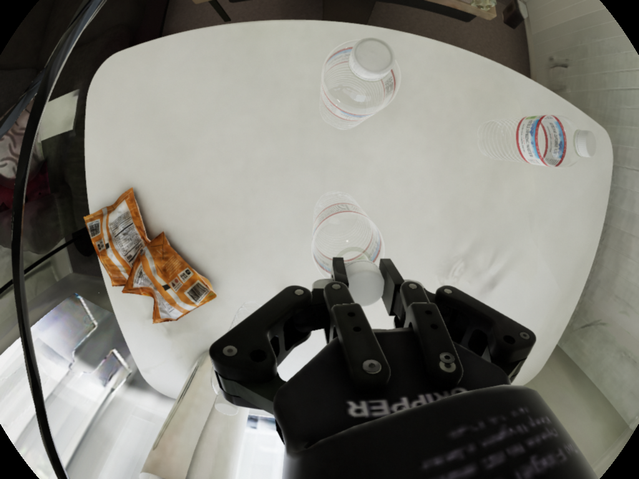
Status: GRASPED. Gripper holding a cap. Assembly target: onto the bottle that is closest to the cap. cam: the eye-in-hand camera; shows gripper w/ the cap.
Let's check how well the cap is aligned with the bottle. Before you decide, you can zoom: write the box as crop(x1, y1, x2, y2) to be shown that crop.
crop(320, 220, 420, 320)
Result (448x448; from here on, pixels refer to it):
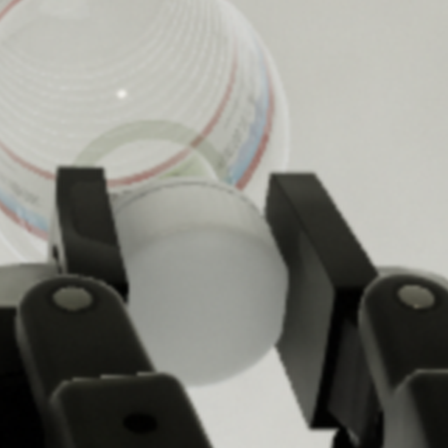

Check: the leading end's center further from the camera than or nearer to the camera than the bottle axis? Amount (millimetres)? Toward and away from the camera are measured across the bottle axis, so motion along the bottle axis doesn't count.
0 mm
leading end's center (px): [180, 261]
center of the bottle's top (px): [148, 206]
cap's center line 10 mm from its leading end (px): [190, 294]
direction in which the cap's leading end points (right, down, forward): [-0.01, -0.33, 0.95]
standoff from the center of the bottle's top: 22 mm
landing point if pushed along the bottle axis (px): [159, 201]
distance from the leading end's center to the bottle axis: 2 mm
